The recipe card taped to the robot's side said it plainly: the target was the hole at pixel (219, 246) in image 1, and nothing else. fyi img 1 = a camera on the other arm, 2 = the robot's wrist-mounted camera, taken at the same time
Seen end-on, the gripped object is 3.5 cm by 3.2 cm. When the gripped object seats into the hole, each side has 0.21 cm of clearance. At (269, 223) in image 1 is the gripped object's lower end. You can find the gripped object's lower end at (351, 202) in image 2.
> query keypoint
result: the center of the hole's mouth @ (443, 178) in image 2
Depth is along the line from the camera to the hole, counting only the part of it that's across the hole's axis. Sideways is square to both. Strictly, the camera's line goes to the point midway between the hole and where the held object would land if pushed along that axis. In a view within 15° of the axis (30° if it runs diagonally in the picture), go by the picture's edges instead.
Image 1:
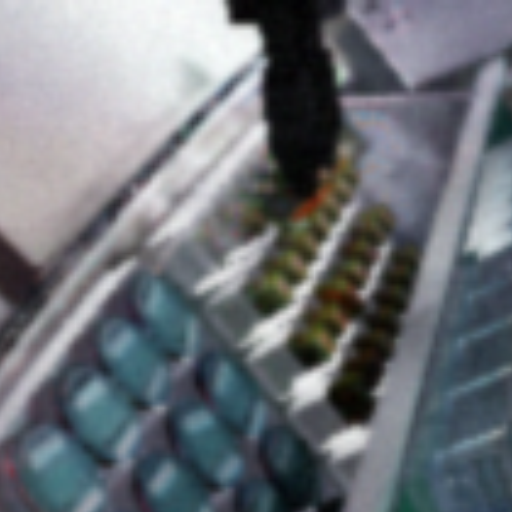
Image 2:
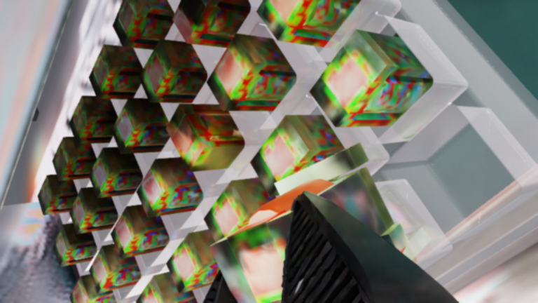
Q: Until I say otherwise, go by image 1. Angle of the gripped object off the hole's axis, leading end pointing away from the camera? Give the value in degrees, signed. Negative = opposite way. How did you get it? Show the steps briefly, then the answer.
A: If it were straight, the gripped object would be seen about 69° from end-on
It's seen about 66° from end-on
Its back end leans 69 - 66 = 3° toward the camera, so its leading end points away from the camera
=> 3
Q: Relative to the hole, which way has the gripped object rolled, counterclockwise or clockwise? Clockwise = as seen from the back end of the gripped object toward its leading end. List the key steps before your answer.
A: Across its leading end, its midline runs from (253, 207) to (285, 238)
Matched to the hole, that would run from (250, 208) to (287, 237)
So it's rolled about 17° clockwise
=> Clockwise
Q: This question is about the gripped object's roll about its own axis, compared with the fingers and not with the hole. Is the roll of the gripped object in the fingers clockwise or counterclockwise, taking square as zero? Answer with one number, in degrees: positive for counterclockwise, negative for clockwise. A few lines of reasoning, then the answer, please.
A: Across its leading end, its midline runs from (253, 207) to (285, 238)
Square in the fingers, that would run from (251, 208) to (287, 237)
So it's rolled about 15° clockwise
=> -15
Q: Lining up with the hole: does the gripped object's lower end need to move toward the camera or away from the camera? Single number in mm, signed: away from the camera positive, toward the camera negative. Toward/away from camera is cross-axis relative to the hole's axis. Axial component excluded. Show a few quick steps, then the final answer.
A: Image 1: leading end at (269, 223), hole at (219, 246)
Image 2: leading end at (351, 202), hole at (443, 178)
Let g be the gap along the axis, d the offset away from image 1's camera, and s the offset downward in image 1
s ≈ 2.6 mm
In image 1 it looks 36.4 mm out along the axis: 0.92 g + 0.4 d = 36.4
In image 2 it looks 30.9 mm out along the axis: 0.47 g + 0.85 d + 0.25 s = 30.9
Solving: g = 31.7 mm, d = 18.1 mm
=> -18.1
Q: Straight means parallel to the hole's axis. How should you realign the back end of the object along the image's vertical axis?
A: Tilt it down
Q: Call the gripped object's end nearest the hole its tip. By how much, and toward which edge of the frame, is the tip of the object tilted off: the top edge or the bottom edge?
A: 14° toward the bottom edge
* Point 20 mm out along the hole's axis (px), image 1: (243, 232)
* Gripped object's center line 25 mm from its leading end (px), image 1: (293, 199)
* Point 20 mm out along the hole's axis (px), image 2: (414, 183)
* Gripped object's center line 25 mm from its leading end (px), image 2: (314, 228)
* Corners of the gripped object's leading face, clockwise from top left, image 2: (304, 174), (361, 147), (404, 233), (342, 252)
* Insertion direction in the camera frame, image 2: [0.73, -0.05, 0.69]
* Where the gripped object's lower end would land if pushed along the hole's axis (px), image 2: (402, 192)
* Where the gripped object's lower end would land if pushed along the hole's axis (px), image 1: (231, 244)
